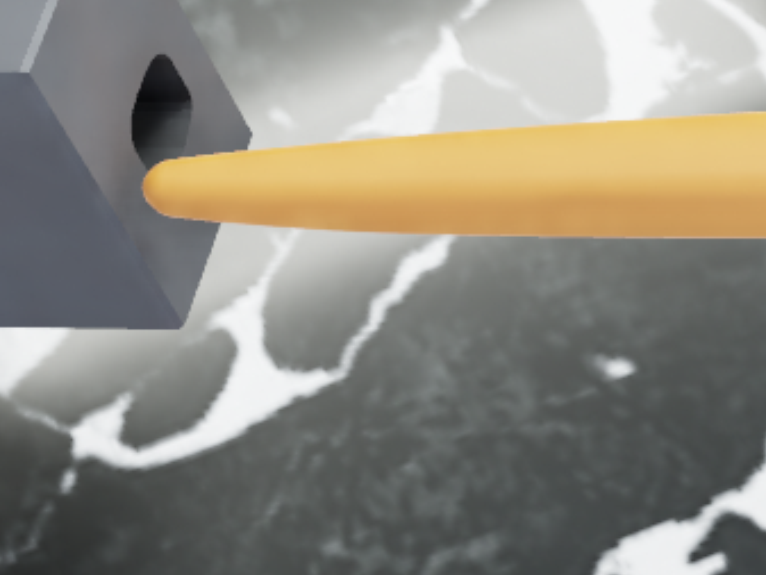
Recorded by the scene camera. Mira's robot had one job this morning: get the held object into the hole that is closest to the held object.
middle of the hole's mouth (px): (162, 120)
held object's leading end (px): (143, 188)
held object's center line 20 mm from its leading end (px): (397, 182)
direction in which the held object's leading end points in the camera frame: [-0.94, 0.01, 0.35]
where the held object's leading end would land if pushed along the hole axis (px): (119, 188)
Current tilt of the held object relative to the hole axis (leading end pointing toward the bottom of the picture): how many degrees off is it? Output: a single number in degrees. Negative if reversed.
1
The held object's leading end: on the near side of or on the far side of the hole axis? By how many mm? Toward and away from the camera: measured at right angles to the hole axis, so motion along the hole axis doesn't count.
near side, 7 mm
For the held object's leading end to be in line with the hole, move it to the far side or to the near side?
far side
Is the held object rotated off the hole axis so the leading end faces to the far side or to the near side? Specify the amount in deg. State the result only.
near side, 9°
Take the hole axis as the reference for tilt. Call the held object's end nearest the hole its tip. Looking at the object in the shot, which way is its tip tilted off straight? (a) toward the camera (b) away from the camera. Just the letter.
a
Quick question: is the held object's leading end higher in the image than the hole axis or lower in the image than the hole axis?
lower
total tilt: 9°
